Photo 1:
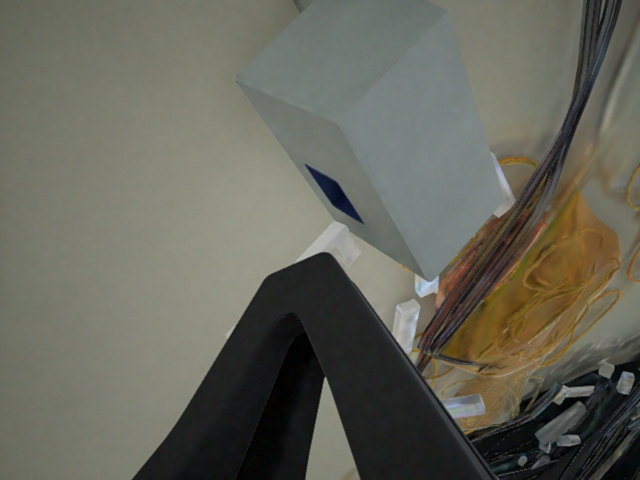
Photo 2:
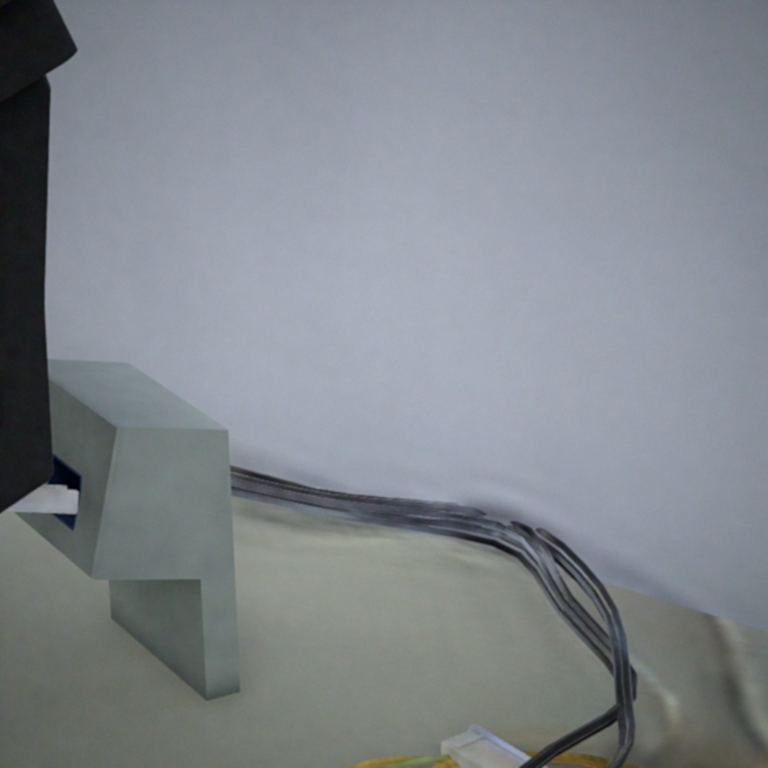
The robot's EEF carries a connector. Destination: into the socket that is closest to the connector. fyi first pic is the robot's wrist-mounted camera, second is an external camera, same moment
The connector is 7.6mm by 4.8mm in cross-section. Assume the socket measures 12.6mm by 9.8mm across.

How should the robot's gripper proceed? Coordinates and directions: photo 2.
Twist the connector 16° clockwise, as seen from its rear end. Shift the connector 9.2 mm to the far side. Then slide it straight in.
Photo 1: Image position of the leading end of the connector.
[350, 235]
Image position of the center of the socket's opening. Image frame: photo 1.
[334, 194]
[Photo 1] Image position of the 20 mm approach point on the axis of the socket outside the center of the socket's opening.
[262, 270]
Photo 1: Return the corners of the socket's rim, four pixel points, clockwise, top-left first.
[305, 165], [337, 182], [363, 224], [333, 205]
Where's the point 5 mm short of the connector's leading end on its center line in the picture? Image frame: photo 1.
[333, 252]
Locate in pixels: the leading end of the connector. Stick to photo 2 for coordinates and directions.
[72, 499]
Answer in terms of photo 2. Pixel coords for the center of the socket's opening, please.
[63, 492]
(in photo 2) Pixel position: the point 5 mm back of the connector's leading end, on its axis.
[47, 498]
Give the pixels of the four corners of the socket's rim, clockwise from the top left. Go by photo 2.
[53, 456], [81, 478], [72, 528], [45, 505]
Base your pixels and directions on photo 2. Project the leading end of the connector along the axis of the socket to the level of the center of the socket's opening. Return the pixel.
[85, 499]
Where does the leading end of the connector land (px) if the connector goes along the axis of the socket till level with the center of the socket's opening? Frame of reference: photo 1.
[358, 226]
